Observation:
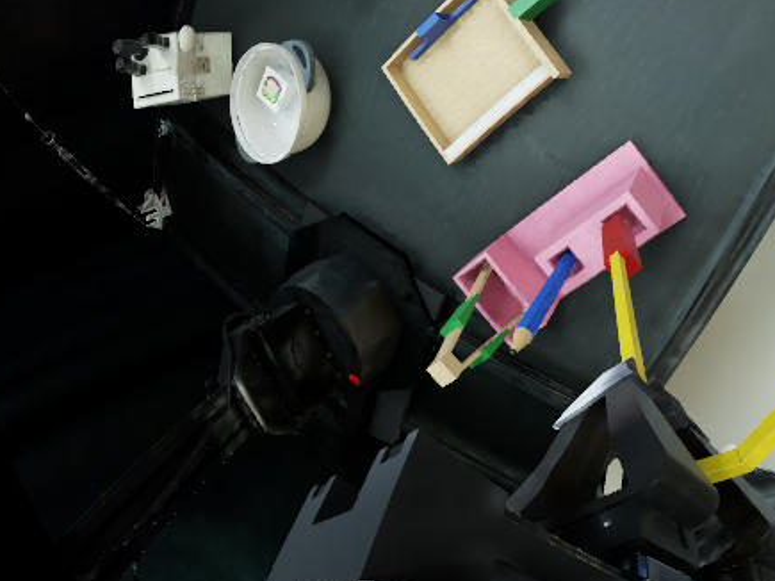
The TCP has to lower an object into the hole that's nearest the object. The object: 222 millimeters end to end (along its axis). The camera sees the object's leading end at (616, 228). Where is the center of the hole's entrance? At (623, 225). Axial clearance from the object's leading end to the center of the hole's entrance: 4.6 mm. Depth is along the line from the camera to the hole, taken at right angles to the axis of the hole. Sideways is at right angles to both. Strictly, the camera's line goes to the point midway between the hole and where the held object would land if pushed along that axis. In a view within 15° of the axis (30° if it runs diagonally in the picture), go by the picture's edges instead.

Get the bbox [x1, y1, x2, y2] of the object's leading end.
[600, 213, 632, 243]

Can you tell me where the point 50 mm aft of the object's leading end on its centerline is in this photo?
(621, 259)

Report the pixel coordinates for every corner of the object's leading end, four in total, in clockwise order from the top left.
(600, 227), (618, 213), (632, 229), (615, 243)

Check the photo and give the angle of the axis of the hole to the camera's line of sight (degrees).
19.7°

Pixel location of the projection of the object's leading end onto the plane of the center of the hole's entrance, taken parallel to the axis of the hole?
(617, 226)

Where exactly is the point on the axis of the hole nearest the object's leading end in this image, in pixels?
(622, 227)

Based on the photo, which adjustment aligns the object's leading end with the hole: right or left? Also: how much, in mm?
right, 3 mm

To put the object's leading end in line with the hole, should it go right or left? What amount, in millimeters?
right, 3 mm

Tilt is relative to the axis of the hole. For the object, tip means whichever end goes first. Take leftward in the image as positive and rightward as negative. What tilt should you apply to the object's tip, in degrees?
-11.1°

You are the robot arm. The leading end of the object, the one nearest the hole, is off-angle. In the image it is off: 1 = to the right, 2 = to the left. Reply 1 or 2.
2
